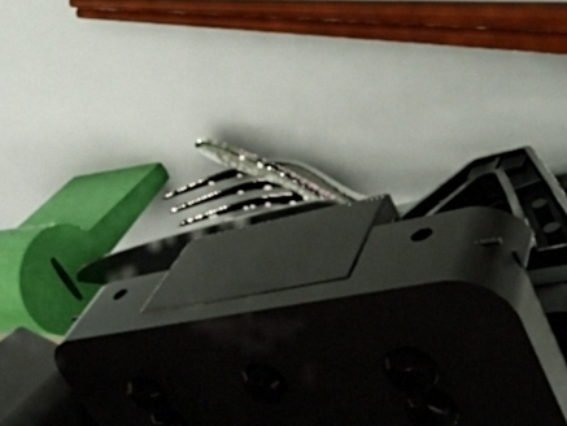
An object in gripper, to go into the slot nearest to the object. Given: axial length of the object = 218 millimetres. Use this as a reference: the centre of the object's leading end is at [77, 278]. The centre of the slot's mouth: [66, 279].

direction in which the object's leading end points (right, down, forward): [-0.74, 0.15, 0.65]
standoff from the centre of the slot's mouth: 3 mm
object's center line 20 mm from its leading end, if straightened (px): [117, 277]
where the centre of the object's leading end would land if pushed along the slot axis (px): [71, 278]

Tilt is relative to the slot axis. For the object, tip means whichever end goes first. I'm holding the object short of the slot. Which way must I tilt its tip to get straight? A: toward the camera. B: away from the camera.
B

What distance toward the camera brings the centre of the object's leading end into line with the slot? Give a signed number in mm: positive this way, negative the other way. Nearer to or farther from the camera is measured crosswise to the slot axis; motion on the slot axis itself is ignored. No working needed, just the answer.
2

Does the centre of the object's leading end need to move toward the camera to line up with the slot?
yes

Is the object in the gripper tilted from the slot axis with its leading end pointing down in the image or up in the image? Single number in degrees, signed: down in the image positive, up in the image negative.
7

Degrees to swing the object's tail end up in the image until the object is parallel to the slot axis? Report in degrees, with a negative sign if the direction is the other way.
-7
